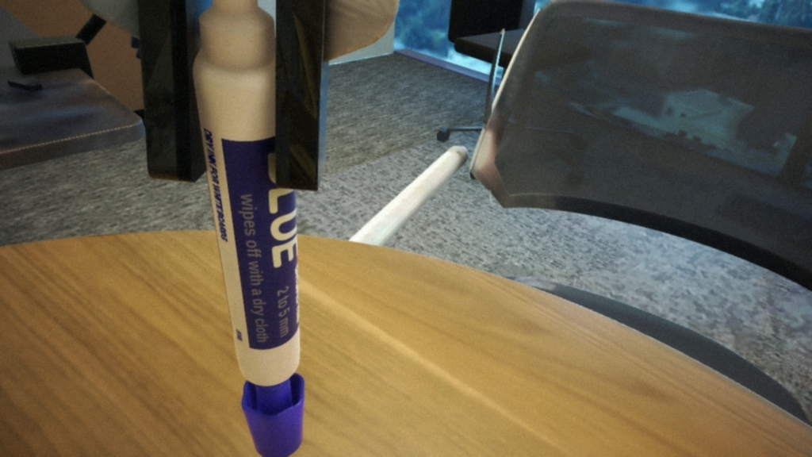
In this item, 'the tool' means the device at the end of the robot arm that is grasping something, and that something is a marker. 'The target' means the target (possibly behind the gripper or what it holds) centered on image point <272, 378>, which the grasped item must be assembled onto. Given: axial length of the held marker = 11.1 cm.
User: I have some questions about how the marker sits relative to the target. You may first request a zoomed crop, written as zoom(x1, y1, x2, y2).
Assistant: zoom(140, 240, 320, 420)
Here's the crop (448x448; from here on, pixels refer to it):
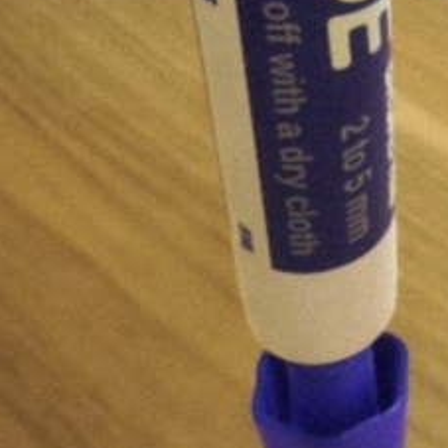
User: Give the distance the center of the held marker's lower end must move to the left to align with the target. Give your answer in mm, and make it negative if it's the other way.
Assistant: -0.2
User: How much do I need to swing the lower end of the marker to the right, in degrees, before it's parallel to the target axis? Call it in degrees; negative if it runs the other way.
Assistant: 0
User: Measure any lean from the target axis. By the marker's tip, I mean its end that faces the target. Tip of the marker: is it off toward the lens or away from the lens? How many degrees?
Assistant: Away from the lens, 10°
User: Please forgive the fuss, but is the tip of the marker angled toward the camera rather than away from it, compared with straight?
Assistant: No
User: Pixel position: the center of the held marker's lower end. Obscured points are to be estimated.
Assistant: [321, 300]
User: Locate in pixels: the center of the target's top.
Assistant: [328, 344]
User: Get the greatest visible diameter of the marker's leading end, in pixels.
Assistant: 153 px
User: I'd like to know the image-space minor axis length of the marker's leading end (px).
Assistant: 123 px
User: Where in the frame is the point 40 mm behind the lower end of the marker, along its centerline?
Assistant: [298, 60]
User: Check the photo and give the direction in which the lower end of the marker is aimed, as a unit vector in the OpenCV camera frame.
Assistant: [-0.12, 0.74, 0.66]
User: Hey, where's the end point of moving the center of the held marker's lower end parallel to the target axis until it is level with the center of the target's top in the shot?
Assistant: [326, 346]
